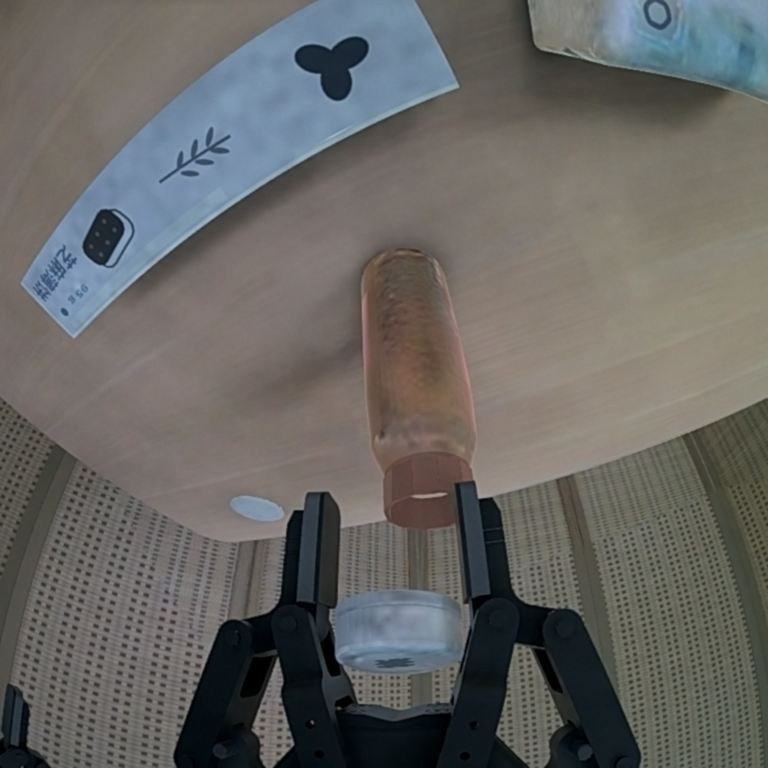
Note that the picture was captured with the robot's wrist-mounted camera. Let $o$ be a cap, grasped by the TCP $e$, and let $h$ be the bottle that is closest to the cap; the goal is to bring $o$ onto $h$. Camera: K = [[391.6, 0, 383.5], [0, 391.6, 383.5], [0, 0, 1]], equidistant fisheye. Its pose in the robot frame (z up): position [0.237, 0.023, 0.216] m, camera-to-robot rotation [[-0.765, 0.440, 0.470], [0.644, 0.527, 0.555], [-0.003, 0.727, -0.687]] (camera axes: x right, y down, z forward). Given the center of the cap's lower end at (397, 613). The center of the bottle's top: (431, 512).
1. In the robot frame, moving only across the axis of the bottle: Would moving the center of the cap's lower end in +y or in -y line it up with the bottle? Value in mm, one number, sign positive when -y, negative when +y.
-9.4

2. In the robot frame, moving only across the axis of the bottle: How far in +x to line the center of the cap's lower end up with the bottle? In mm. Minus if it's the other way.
-8.8

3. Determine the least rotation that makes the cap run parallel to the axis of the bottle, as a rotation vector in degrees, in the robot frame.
[-9, 7, 0]

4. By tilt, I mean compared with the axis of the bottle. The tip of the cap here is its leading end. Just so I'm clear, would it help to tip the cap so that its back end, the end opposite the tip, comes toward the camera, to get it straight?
No

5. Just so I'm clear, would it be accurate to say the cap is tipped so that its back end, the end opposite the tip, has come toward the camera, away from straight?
Yes

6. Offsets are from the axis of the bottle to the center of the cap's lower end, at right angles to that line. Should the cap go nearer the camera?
No

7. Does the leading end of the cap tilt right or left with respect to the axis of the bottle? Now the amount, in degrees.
Left, 1°

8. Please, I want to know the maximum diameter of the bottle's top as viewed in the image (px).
94 px

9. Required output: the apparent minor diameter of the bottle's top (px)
38 px

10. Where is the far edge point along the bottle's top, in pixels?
(430, 530)

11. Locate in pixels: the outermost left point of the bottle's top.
(383, 514)

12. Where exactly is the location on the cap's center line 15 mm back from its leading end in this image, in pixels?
(398, 656)

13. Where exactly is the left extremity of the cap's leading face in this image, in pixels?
(335, 613)

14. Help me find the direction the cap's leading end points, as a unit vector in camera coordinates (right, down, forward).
[0.01, -0.58, 0.81]

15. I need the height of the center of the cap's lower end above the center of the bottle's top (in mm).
38.1 mm

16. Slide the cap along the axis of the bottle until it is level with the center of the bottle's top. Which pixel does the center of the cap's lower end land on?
(396, 511)

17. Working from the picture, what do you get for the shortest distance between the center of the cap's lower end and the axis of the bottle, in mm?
12.9 mm
